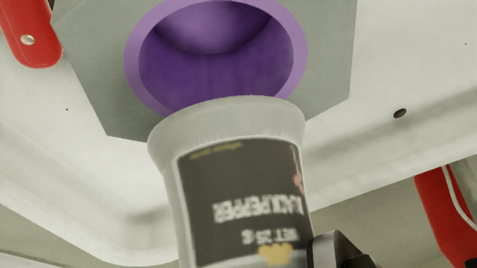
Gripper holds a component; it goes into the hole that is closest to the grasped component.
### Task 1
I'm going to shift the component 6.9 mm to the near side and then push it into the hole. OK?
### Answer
Not yet. Swing the component's tail end 3° left and 16° to the near side, pivoting on its leading end. Then make that move, and guide it straight in.
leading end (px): (226, 133)
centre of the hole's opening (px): (217, 66)
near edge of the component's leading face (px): (223, 95)
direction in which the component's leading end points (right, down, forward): [-0.17, -0.90, 0.40]
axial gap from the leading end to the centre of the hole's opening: 20.3 mm
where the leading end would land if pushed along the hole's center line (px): (220, 82)
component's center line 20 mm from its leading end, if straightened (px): (233, 192)
